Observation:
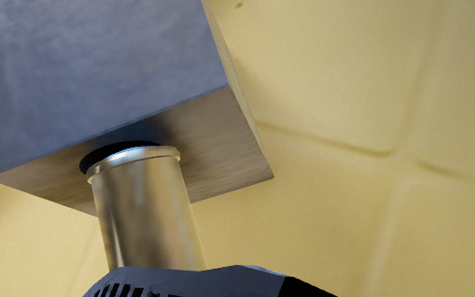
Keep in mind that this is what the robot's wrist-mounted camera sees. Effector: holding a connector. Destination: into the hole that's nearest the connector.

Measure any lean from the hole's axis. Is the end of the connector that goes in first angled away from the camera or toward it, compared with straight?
toward
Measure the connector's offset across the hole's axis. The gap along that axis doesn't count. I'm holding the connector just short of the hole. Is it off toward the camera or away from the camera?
It's off toward the camera.
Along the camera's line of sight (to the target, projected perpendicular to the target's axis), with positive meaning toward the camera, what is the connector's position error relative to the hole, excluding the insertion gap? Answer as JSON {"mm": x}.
{"mm": 9.5}
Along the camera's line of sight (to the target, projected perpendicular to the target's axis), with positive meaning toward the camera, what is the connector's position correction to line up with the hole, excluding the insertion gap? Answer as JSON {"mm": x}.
{"mm": -9.5}
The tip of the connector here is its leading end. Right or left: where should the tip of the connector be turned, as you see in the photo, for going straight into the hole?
right
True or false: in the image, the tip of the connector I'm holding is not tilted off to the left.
False
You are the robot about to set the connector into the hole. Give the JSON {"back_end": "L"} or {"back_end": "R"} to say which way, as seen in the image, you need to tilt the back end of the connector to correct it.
{"back_end": "L"}
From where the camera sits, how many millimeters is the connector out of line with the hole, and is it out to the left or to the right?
1.8 mm, to the right
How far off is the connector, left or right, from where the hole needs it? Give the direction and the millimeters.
1.8 mm right
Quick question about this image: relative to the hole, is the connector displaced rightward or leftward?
It's displaced rightward.
